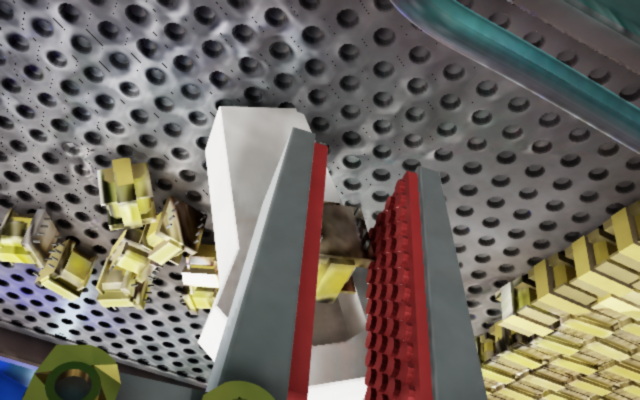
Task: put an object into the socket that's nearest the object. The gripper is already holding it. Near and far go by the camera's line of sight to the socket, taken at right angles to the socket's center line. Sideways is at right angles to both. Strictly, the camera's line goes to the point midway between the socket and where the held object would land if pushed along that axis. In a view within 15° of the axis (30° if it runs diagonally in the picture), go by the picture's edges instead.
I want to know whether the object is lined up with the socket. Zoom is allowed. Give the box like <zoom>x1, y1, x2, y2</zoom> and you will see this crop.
<zoom>220, 150, 440, 370</zoom>
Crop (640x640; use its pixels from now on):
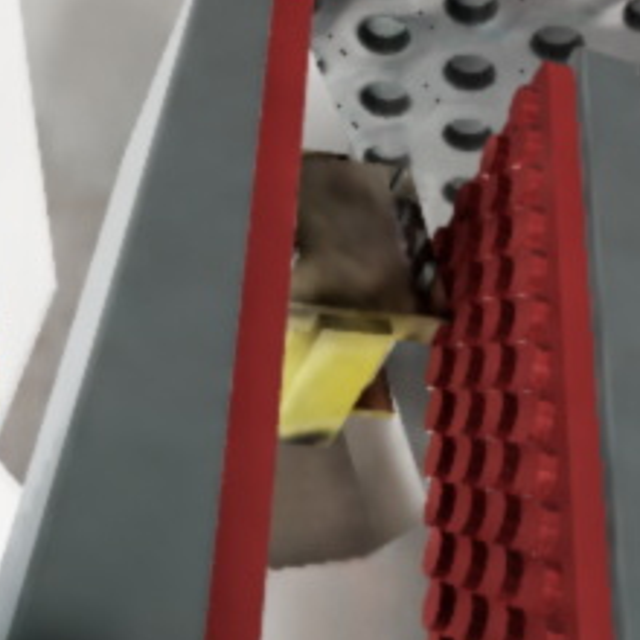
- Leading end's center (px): (277, 350)
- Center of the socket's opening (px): (280, 424)
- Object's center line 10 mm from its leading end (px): (321, 266)
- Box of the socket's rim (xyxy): [132, 294, 426, 568]
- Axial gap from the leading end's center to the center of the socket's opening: 0.004 m
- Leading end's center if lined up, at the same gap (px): (296, 401)
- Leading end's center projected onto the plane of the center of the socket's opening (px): (261, 373)
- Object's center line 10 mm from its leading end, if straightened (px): (321, 283)
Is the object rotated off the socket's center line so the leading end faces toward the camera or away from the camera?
Toward
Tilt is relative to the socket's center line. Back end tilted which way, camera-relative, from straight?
Away from the camera.
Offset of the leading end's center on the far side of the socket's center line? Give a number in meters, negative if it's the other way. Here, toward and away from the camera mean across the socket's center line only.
0.003
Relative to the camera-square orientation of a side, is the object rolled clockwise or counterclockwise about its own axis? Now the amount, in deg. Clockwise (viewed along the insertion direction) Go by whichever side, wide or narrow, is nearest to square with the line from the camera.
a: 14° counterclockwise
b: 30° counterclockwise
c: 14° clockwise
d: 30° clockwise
b
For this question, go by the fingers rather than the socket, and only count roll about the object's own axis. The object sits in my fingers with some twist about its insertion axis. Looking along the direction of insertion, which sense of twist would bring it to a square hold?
Clockwise
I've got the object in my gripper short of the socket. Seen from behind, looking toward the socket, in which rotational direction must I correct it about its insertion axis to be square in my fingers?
Clockwise
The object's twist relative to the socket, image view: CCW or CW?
CW
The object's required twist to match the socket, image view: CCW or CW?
CCW
